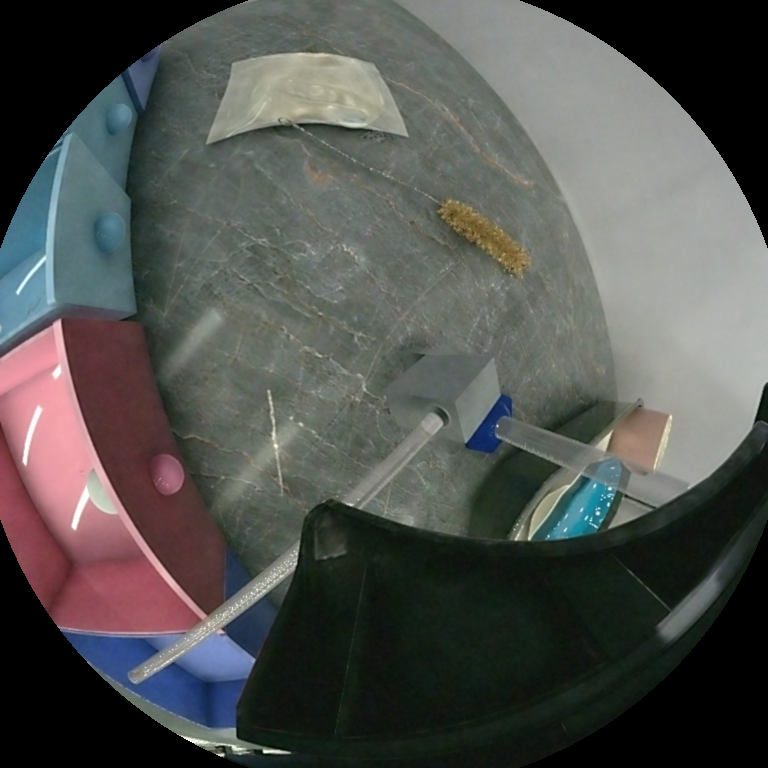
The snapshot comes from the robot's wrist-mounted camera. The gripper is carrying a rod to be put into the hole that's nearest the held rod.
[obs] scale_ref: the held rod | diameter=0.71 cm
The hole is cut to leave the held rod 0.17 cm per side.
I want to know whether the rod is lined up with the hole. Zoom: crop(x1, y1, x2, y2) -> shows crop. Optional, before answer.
crop(370, 370, 470, 470)
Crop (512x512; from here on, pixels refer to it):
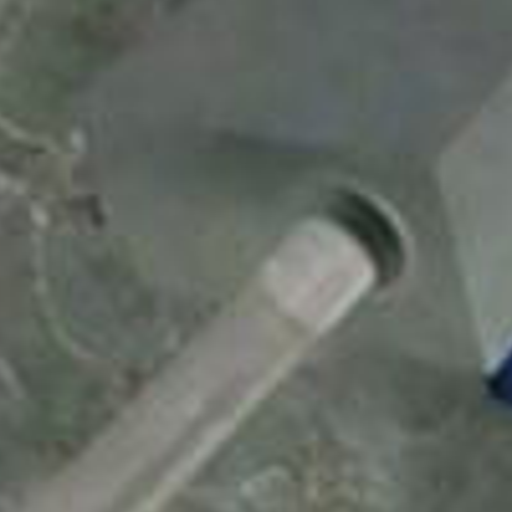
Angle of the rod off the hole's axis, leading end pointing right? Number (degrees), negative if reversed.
0
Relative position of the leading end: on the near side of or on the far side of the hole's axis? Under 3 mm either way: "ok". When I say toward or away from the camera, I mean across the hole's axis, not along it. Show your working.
Leading end at (338, 252), hole at (350, 236)
Gap along the axis ≈ 1.6 mm
Pushed straight in, it lands at (349, 240)
Its miss has a component of 3.1 px to the far side
Scale that way ≈ 7.46 px/mm
Offset = 3.1 / 7.46 = 0.4 mm
Answer: ok
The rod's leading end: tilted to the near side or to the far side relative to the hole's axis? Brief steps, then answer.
Leading end at (338, 252)
20 mm back along its center line: (168, 431)
If it were straight, that would be at (182, 418)
The difference has a component of 23.3 px to the far side
At about 6.06 px/mm, that's 23.3 / 6.06 = 3.8 mm
Its rear end leans asin(3.8 / 20) = 11° that way, so its leading end points to the near side
Answer: near side
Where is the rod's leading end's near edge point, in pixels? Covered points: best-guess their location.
(351, 237)
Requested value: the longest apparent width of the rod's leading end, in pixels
90
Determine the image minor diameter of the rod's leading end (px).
38
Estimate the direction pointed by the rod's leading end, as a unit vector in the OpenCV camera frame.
[0.69, -0.62, 0.37]
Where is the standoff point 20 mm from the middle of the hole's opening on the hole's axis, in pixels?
(196, 400)
